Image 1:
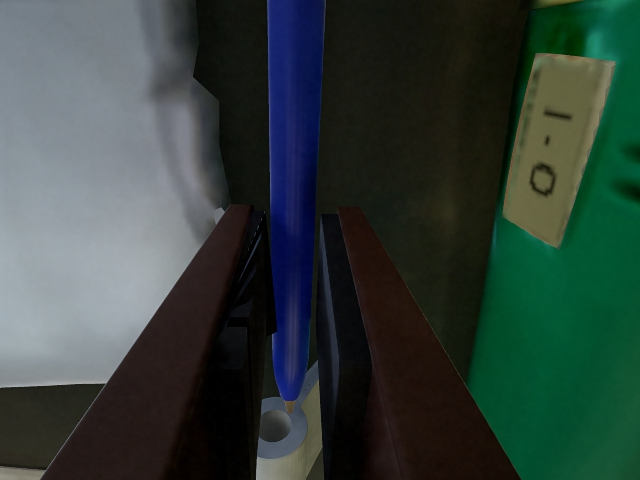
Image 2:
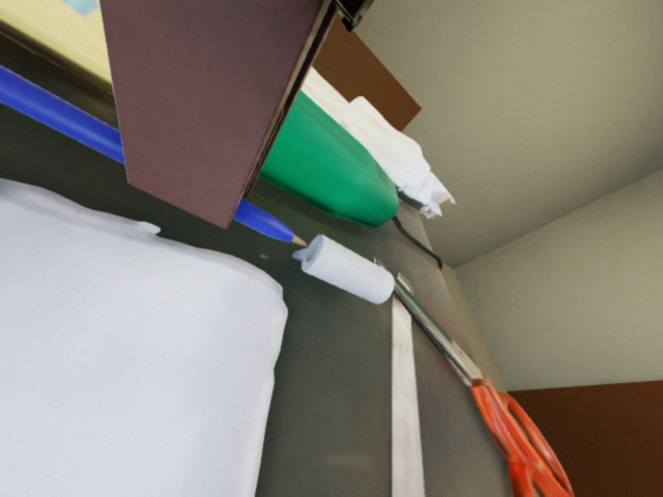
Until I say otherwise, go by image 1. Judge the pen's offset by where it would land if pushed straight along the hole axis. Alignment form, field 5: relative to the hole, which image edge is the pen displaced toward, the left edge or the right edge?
Right edge
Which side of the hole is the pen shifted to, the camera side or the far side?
The far side, 1.4 mm.
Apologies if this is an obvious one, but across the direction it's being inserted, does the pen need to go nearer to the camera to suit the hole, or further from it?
nearer
